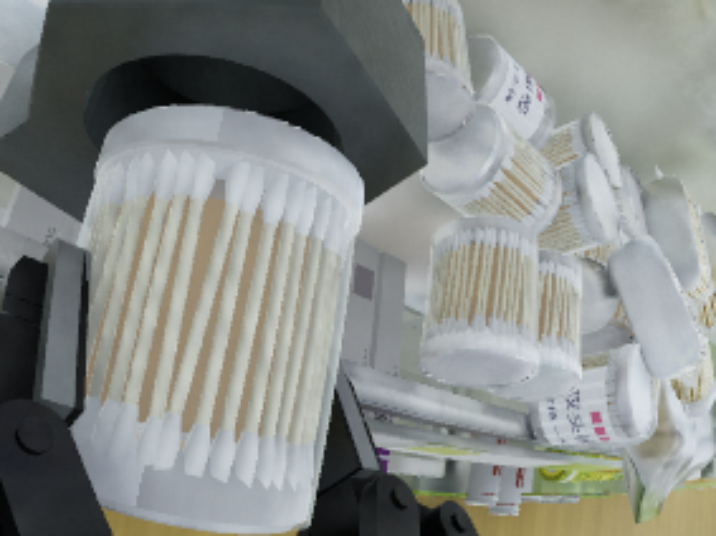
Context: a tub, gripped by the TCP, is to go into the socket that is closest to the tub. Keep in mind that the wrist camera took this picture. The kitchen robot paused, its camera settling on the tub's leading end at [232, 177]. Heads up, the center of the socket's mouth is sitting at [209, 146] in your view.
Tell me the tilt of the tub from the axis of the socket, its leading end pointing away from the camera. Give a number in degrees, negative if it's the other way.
-5
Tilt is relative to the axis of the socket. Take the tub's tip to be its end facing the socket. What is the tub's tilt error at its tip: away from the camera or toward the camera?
The tip is off by 5° toward the camera.
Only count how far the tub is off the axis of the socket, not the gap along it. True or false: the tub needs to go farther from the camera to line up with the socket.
False
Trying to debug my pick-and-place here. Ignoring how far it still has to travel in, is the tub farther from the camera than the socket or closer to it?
Farther
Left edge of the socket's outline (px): [82, 118]
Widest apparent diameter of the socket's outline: 266 px
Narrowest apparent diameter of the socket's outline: 147 px
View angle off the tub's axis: 65 degrees
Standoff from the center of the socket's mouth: 5.1 mm
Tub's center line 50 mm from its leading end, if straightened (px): [185, 398]
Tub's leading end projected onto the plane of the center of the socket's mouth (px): [236, 158]
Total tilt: 5 degrees
